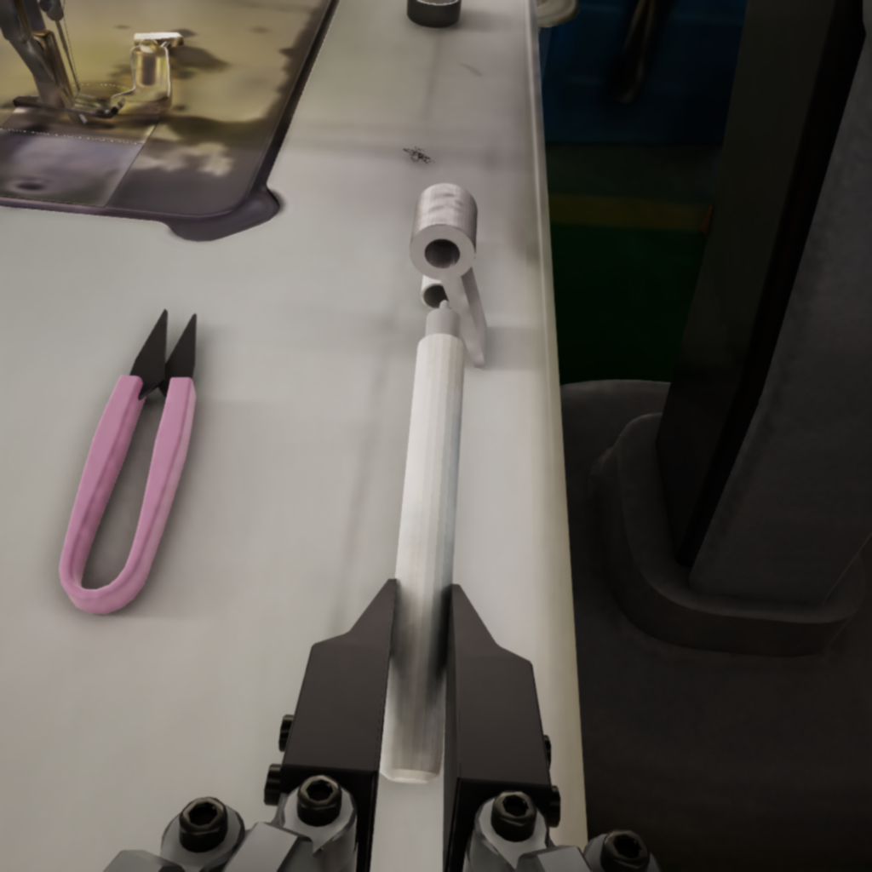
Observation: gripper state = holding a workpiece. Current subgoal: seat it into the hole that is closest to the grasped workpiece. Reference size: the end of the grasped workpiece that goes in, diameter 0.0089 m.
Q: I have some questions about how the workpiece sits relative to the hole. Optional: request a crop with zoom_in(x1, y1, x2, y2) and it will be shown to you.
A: zoom_in(300, 140, 540, 380)
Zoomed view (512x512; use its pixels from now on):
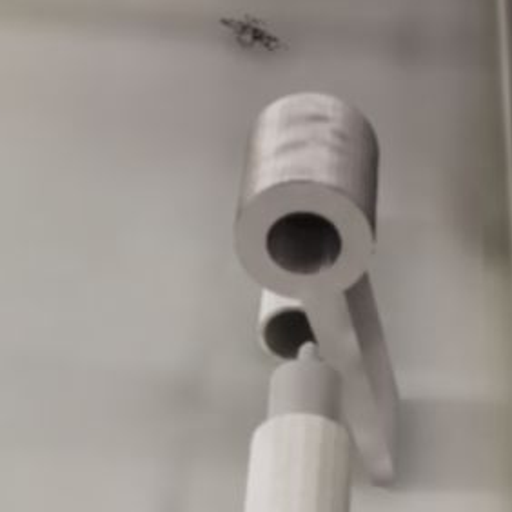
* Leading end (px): (309, 344)
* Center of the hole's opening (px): (303, 243)
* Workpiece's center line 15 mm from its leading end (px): (302, 439)
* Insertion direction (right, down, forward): [0.06, -0.76, 0.65]
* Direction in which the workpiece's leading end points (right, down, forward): [0.06, -0.85, 0.52]
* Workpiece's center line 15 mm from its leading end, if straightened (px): (302, 426)
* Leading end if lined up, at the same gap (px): (293, 356)
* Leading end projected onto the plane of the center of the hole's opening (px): (319, 232)
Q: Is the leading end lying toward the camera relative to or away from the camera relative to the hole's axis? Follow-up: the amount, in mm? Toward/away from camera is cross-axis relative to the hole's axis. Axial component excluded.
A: 2.1 mm toward
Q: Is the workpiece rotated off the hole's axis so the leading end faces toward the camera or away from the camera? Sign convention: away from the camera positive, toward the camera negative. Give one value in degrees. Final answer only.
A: -9
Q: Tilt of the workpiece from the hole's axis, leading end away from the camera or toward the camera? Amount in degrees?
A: 9 degrees toward
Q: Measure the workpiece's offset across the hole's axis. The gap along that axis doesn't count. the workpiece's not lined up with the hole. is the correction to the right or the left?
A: to the left
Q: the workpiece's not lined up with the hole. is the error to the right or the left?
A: to the right
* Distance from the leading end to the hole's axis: 2.9 mm
